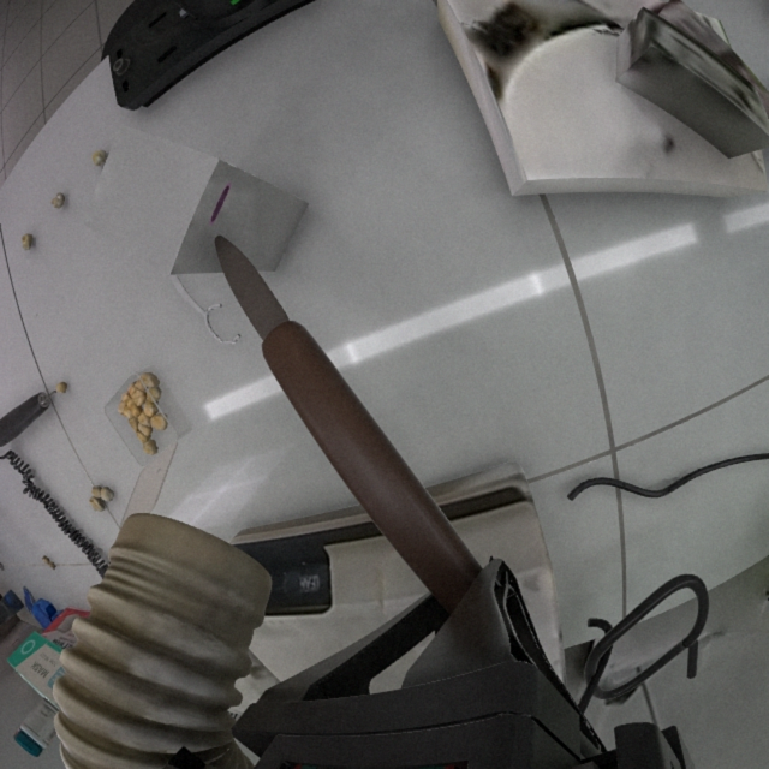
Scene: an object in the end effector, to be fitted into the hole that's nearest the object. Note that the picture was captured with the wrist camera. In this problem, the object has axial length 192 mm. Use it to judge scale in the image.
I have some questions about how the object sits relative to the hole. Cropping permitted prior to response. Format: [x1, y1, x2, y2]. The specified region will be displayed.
[160, 160, 350, 350]
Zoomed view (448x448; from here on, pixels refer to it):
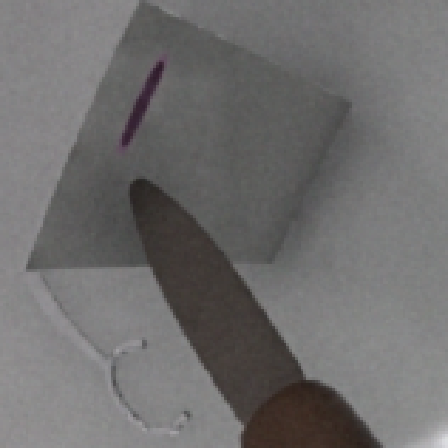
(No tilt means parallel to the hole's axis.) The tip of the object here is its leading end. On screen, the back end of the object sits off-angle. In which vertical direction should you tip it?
Up
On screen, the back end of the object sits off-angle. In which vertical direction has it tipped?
Down
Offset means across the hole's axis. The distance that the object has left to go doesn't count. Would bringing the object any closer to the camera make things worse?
No
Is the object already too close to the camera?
No
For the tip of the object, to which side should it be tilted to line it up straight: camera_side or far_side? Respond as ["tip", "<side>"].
["tip", "camera_side"]
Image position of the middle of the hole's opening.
[142, 104]
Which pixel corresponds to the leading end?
[134, 182]
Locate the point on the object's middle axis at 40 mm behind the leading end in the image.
[267, 392]
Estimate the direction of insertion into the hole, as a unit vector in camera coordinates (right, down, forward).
[-0.87, -0.50, -0.02]
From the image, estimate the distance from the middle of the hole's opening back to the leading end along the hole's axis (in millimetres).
2.6 mm
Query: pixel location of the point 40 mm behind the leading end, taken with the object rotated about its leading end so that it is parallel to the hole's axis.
[357, 300]
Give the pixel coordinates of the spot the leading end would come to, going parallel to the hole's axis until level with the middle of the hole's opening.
[121, 175]
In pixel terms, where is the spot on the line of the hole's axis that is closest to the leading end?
[155, 110]
